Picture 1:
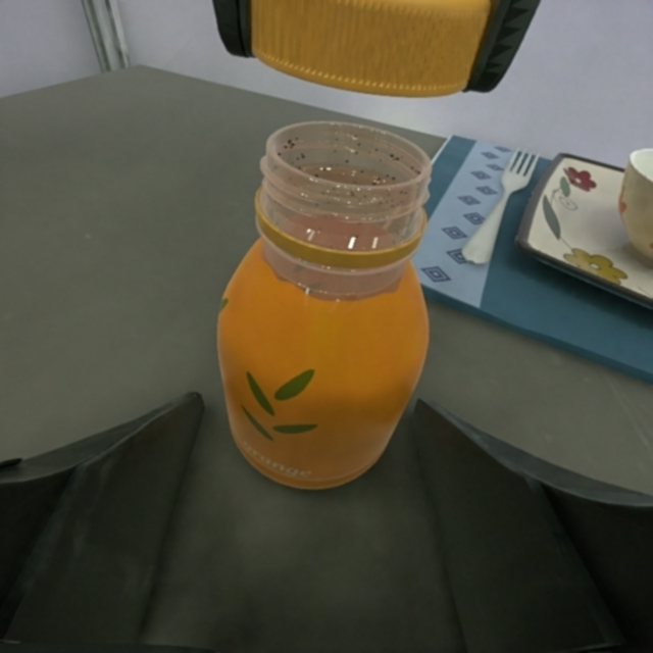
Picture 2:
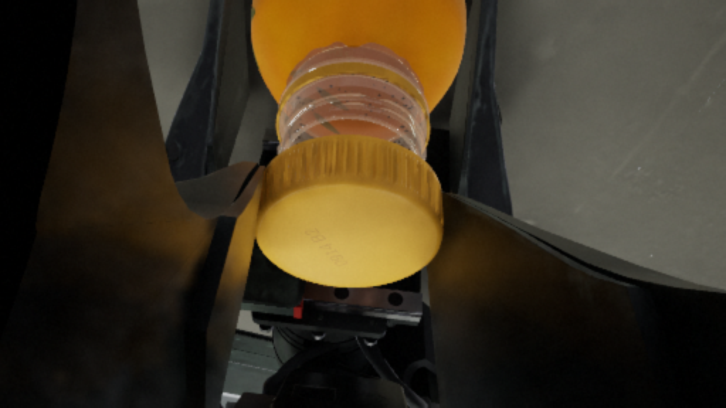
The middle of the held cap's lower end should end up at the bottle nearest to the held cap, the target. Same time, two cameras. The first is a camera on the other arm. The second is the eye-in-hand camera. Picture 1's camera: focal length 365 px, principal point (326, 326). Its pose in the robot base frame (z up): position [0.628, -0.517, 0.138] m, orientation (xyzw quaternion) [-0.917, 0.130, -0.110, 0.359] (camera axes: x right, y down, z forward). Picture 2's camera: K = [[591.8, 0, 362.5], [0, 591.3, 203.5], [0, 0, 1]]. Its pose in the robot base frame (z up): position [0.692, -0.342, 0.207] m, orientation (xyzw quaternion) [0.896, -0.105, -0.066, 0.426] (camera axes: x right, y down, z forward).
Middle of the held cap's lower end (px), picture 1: (360, 62)
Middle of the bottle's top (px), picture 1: (350, 150)
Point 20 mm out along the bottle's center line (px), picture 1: (368, 27)
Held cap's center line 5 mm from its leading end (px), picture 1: (365, 29)
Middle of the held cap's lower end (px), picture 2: (350, 198)
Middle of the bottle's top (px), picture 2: (351, 167)
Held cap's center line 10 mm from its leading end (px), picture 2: (348, 234)
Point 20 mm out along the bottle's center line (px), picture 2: (347, 233)
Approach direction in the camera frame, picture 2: [0.03, -0.78, 0.63]
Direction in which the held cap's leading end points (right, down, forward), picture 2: [0.02, -0.79, 0.62]
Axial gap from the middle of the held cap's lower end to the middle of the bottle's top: 14.1 mm
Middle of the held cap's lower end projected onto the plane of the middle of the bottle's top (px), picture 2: (352, 152)
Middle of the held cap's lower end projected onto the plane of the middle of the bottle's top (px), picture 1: (349, 140)

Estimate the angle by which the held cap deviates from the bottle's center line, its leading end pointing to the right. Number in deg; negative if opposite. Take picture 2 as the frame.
-0.5

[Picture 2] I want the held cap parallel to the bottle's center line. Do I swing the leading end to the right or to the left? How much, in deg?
Right, 0.5°

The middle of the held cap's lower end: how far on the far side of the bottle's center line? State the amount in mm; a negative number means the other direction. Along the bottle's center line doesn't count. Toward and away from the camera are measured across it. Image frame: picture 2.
-5.2

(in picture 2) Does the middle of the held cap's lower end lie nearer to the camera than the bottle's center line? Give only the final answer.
Yes

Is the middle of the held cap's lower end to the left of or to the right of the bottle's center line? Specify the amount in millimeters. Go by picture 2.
Right, 0.2 mm
